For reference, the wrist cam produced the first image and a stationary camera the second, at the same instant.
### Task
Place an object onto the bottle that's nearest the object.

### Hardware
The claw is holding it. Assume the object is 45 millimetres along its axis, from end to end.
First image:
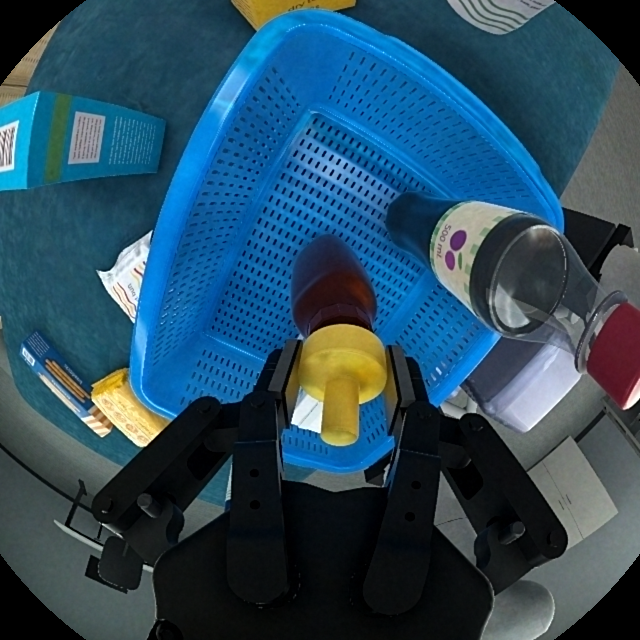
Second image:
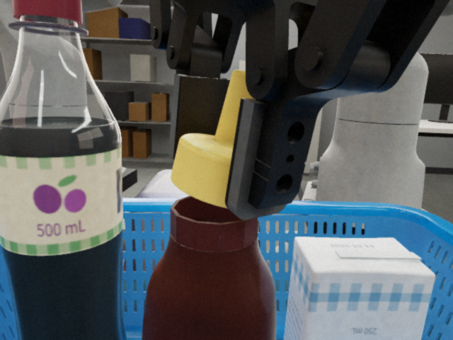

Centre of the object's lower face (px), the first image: (343, 355)
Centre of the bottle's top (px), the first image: (342, 343)
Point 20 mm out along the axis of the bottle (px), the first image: (347, 368)
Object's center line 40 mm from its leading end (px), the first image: (339, 428)
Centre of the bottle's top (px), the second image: (215, 207)
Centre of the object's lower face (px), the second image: (221, 188)
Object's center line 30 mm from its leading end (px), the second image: (242, 113)
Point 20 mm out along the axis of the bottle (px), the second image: (216, 157)
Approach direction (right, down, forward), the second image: [-0.04, 0.97, 0.24]
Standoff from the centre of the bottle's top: 7.4 mm
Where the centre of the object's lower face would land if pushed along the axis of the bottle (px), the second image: (220, 206)
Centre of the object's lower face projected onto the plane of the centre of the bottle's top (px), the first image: (341, 347)
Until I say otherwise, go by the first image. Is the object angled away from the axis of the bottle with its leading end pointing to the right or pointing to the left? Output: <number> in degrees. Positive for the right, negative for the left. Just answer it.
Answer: 10
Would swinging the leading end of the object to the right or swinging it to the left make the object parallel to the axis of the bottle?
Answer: Left
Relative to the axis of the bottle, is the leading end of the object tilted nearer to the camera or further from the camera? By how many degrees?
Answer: Nearer, 8°
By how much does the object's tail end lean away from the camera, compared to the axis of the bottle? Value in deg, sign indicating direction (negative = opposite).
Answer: 8
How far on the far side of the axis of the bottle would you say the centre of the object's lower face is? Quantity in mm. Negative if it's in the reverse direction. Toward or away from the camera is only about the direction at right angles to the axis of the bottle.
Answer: 2.5
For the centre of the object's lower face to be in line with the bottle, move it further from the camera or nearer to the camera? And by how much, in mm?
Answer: Nearer, 2.5 mm
